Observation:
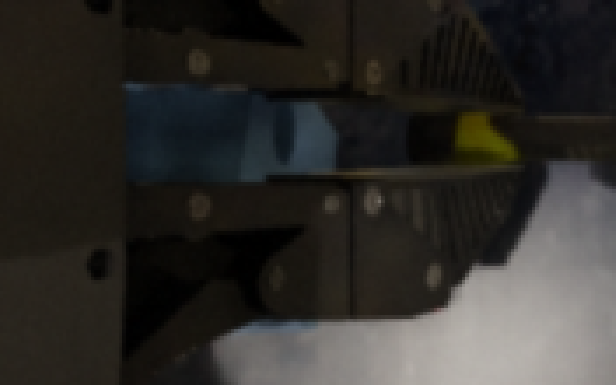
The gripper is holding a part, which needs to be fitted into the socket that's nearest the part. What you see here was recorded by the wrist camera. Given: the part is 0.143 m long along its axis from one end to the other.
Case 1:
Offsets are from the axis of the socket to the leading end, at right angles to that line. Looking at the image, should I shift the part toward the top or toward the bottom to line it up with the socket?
Shift it toward the top of the image.
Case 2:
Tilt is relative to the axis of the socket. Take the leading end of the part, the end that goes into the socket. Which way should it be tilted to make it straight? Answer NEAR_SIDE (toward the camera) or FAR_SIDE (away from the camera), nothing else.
NEAR_SIDE
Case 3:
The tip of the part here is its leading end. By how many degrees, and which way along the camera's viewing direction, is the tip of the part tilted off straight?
7° away from the camera
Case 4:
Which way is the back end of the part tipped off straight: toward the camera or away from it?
The back end is tipped toward the camera.
